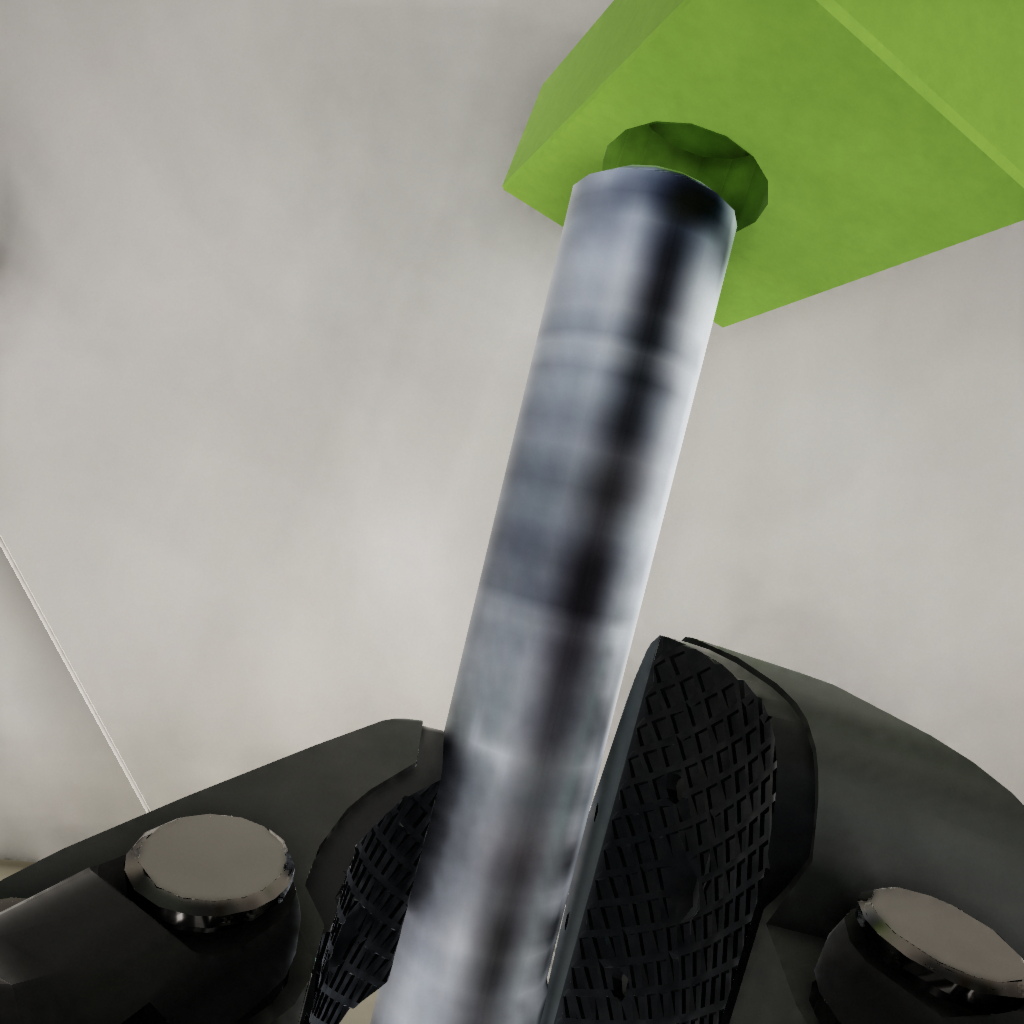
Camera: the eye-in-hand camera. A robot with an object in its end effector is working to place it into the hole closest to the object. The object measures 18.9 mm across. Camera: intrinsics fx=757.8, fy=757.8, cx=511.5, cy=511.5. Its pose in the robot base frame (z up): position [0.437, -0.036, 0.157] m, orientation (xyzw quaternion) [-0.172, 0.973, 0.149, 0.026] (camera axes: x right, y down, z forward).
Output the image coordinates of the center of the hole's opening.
(682, 184)

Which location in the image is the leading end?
(656, 195)

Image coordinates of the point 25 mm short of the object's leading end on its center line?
(604, 408)

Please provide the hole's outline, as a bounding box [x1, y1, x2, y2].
[603, 121, 768, 237]

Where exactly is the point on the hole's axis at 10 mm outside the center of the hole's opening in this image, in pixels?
(656, 259)

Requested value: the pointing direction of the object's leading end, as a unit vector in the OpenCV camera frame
[0.24, -0.97, 0.02]

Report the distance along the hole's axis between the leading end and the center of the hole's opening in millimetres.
3.5 mm

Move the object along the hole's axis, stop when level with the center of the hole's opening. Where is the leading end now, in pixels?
(665, 169)

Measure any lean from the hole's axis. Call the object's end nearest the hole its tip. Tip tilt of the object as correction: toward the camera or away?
As correction, the tip should be tilted 9° away from the camera.

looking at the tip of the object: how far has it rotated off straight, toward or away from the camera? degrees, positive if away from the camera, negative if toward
-9°

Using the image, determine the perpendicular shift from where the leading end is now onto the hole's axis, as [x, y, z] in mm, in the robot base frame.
[-2.6, 0.7, -1.3]

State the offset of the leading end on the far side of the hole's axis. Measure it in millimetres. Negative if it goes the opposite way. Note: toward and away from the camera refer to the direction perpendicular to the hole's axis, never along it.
-1.6

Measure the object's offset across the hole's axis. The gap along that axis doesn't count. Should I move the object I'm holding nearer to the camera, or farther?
I should move it farther.

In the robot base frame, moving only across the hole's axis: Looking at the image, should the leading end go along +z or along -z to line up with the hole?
-z

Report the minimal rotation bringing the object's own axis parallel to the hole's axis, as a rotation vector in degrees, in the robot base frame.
[9, 3, -6]

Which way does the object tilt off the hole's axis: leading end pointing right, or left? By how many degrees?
6° left

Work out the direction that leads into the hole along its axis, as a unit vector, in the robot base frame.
[0.00, -0.89, -0.46]
